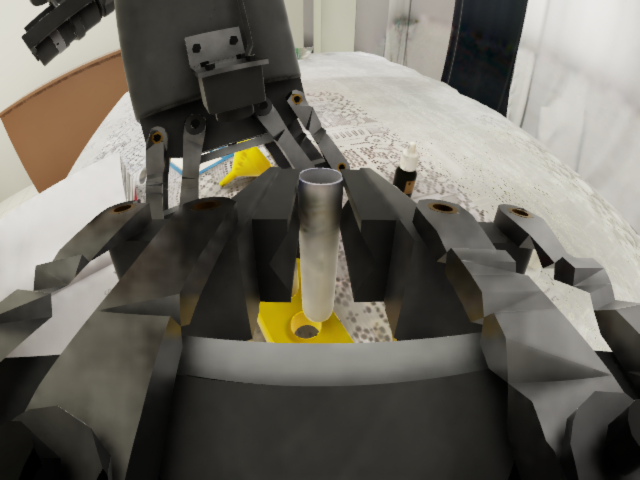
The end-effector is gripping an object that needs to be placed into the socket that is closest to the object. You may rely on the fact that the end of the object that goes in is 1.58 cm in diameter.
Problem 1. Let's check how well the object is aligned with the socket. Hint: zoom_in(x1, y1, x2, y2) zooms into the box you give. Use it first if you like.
zoom_in(220, 230, 400, 410)
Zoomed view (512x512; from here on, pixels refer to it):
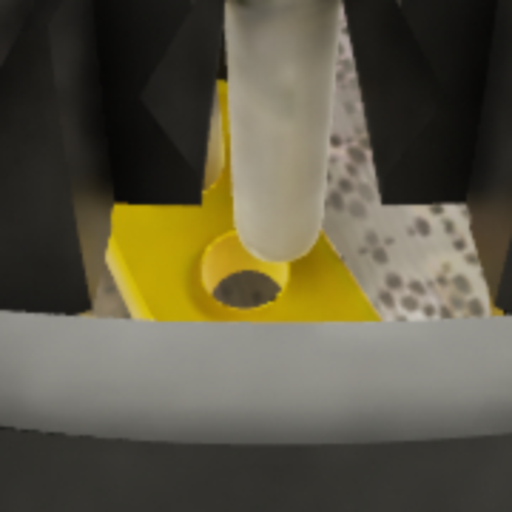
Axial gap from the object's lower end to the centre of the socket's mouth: 4.9 mm
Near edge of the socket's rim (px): (245, 308)
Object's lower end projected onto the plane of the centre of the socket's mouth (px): (277, 251)
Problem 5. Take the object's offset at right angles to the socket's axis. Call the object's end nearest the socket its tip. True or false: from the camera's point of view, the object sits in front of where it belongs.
False
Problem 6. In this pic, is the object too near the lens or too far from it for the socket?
Too far
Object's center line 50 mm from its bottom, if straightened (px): (278, 68)
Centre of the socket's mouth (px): (244, 269)
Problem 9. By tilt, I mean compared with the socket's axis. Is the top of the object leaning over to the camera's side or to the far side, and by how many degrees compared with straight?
To the far side, 13 degrees.
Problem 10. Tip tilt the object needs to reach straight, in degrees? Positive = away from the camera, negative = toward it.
+13°
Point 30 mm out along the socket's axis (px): (238, 188)
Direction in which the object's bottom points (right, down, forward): [-0.02, 0.82, 0.58]
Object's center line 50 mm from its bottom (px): (283, 14)
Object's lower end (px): (277, 239)
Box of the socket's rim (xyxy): [202, 232, 287, 308]
